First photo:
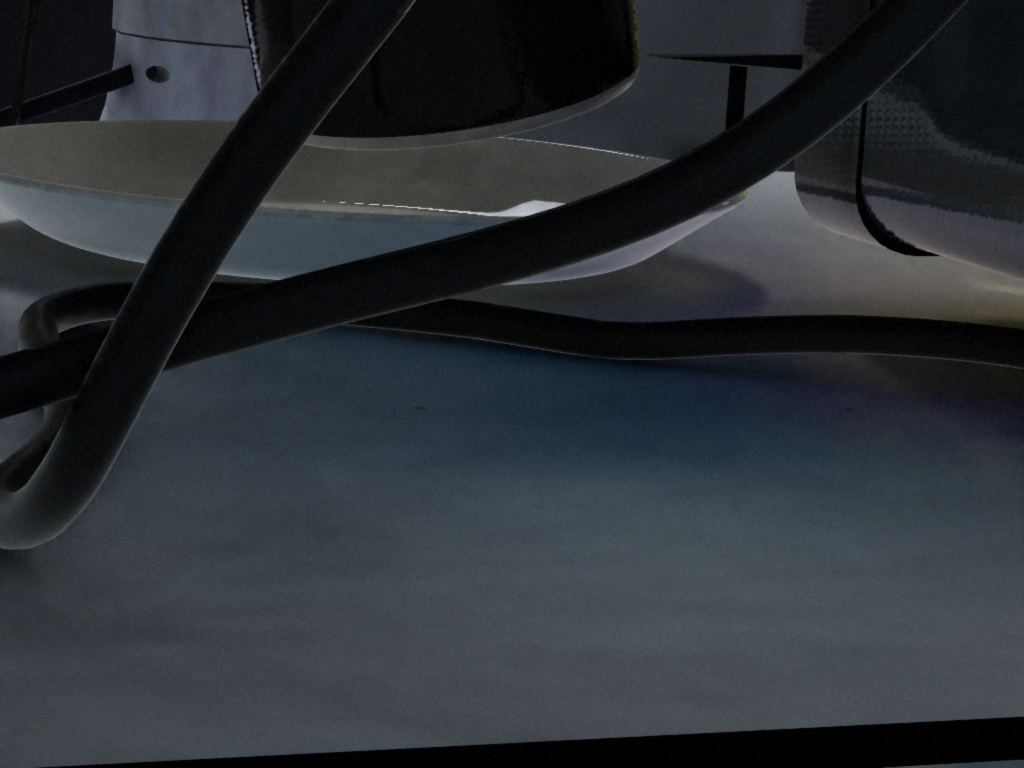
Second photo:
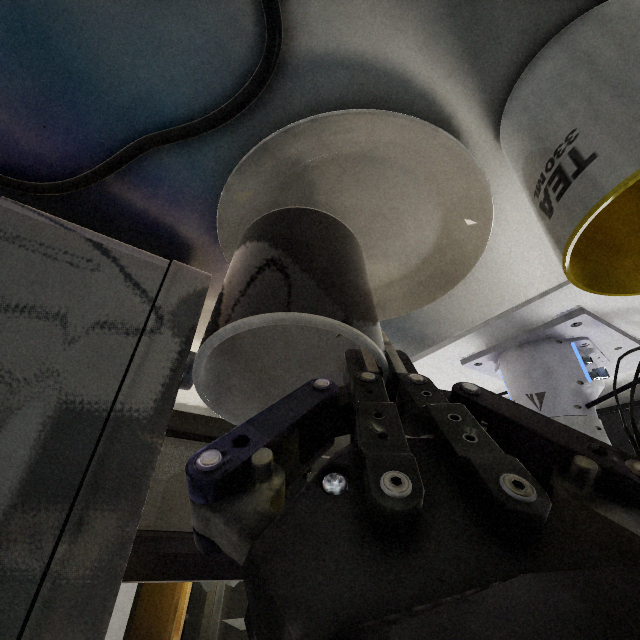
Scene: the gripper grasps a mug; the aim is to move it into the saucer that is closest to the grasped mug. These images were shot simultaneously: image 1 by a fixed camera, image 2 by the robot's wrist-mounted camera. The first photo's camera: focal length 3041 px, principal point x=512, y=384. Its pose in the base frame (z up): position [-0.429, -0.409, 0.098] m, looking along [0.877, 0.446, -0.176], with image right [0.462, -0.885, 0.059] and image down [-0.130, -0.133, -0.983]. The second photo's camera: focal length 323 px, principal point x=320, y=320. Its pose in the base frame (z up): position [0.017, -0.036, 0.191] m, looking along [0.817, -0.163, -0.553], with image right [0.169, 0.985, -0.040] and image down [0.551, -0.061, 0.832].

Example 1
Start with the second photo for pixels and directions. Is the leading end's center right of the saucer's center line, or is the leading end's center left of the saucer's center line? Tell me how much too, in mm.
left, 34.5 mm
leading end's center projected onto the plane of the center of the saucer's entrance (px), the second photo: x=302, y=246
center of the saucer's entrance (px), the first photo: x=344, y=163

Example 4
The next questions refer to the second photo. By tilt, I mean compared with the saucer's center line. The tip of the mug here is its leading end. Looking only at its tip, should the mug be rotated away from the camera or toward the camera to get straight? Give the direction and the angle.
Toward the camera, 14°

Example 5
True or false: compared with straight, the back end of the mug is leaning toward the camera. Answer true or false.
true
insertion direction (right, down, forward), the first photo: [-0.06, 0.98, 0.18]
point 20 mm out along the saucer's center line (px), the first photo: x=348, y=77
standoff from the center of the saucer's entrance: 19.0 mm

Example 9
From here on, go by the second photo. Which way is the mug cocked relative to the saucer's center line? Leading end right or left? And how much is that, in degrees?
left, 3 degrees

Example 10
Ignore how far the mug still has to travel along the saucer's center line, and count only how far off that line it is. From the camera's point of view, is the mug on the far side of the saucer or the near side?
The near side
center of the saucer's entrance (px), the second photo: x=350, y=253
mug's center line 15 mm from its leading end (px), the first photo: x=442, y=32
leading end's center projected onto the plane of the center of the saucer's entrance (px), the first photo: x=446, y=180
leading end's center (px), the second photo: x=300, y=266
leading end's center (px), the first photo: x=451, y=97
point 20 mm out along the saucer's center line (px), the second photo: x=350, y=273
